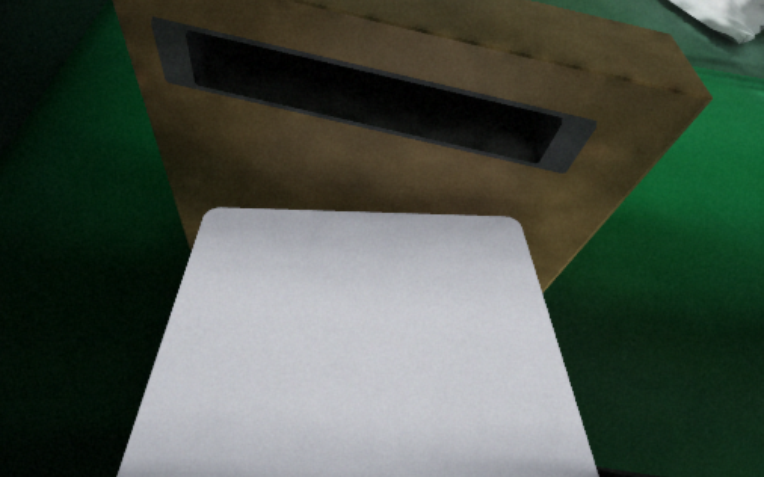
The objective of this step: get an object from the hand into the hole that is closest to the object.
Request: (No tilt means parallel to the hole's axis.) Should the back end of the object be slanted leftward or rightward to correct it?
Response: It should be slanted leftward.

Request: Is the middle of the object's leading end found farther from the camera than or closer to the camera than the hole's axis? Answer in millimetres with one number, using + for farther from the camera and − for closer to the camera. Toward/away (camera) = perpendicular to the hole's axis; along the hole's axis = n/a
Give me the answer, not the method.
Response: 26.0

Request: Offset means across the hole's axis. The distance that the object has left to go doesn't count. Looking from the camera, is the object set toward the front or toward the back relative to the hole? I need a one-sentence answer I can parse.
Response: It is set toward the back.

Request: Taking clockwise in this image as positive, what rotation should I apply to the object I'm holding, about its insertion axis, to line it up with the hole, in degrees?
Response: +5°
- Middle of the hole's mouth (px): [372, 100]
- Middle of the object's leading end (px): [365, 224]
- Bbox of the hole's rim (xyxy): [184, 29, 565, 164]
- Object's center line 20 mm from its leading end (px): [365, 303]
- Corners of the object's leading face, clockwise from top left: [208, 205], [516, 215], [503, 242], [219, 234]
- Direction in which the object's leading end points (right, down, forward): [-0.02, -0.77, 0.63]
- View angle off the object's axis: 49°
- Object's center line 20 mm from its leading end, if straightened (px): [347, 301]
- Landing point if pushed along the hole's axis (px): [371, 201]
